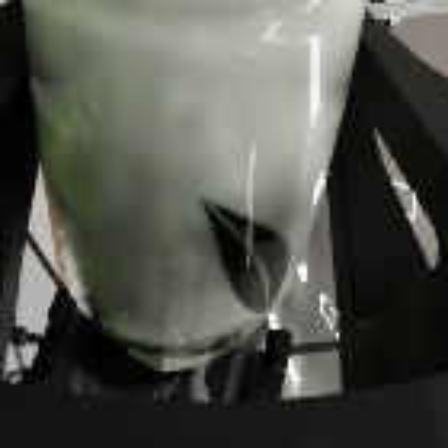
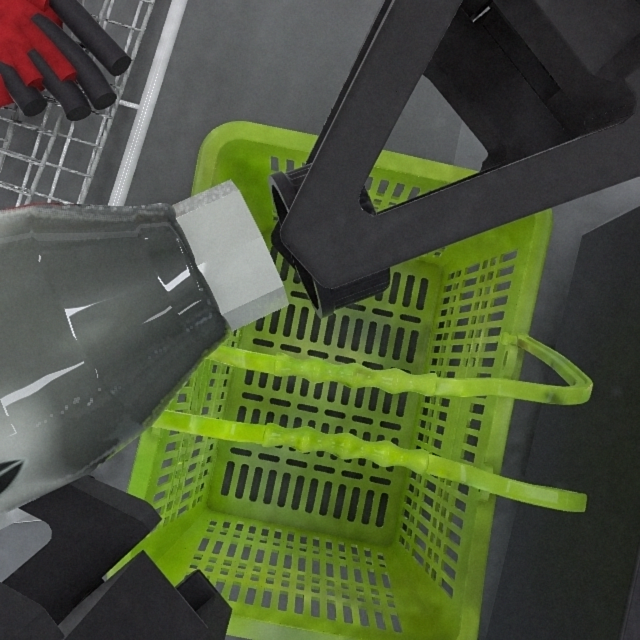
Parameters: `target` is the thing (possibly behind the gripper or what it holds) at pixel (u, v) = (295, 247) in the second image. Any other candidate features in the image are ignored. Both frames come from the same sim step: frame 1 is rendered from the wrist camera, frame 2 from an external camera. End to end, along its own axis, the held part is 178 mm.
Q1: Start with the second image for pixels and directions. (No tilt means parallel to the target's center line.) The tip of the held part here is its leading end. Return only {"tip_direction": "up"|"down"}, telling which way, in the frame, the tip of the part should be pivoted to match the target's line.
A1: {"tip_direction": "down"}
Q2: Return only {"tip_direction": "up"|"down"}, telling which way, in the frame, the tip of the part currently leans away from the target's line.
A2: {"tip_direction": "up"}
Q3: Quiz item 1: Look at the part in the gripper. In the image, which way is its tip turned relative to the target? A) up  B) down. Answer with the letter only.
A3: A
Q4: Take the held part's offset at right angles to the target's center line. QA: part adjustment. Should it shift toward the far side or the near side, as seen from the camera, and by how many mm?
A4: Far side, 10 mm
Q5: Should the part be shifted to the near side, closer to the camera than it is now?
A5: No
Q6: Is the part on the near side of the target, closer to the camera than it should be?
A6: Yes
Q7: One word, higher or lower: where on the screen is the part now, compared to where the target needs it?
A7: higher
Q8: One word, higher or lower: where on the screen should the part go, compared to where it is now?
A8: lower
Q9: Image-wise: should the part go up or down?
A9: Down
